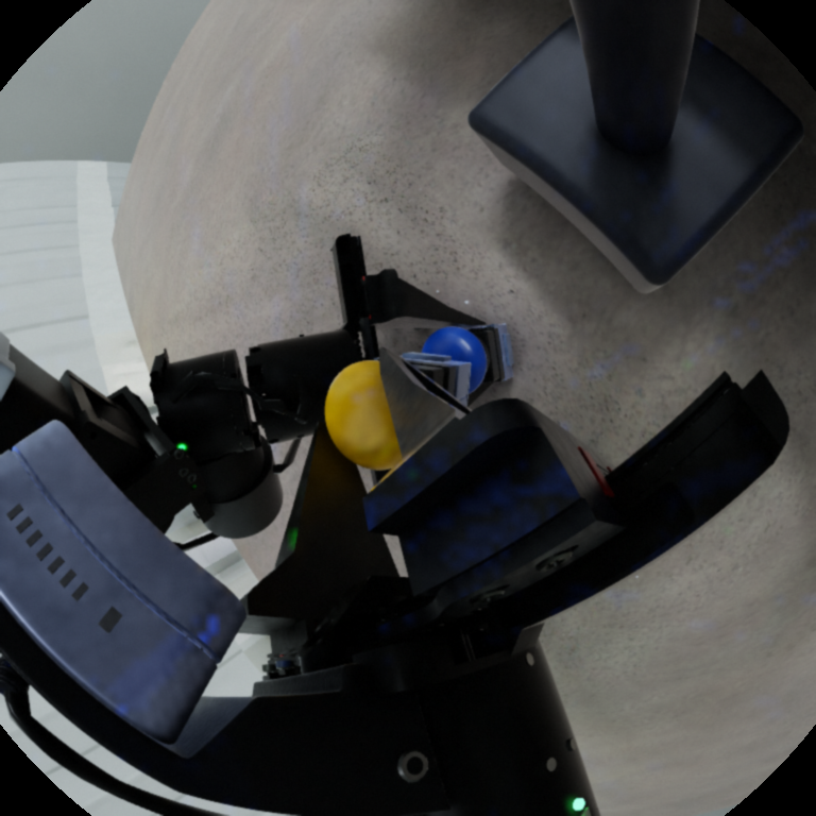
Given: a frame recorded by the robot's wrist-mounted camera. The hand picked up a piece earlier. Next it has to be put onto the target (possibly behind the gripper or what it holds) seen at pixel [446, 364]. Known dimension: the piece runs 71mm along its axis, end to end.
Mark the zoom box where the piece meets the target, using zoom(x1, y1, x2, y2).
zoom(280, 280, 470, 470)
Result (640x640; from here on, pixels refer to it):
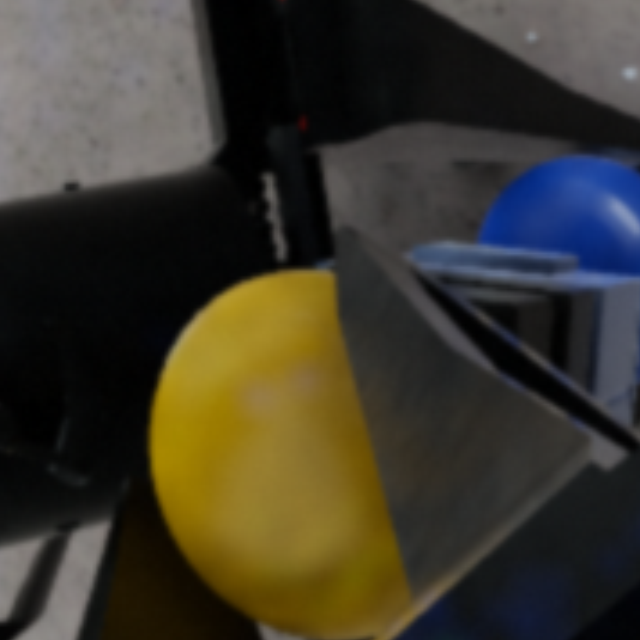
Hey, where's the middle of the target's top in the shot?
(560, 285)
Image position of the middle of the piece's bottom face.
(515, 381)
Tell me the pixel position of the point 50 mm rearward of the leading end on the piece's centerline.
(358, 442)
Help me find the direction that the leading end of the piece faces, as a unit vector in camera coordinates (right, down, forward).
[0.43, -0.18, 0.89]
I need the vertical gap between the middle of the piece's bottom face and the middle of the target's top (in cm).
1.57 cm
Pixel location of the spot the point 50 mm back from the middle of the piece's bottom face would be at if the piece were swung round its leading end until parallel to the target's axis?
(323, 464)
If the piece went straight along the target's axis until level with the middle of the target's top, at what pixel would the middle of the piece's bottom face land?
(558, 362)
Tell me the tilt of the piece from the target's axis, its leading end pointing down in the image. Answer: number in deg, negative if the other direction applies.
1
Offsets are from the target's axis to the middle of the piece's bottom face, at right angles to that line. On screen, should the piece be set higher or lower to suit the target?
higher
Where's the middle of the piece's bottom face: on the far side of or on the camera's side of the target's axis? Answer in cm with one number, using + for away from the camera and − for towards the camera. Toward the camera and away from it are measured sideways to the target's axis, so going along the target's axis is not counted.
0.52
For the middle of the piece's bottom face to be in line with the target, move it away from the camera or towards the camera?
towards
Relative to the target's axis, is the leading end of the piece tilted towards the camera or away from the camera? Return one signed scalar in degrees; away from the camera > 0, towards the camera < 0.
7
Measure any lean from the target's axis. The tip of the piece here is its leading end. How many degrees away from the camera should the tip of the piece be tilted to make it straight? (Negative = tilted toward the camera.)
-7°
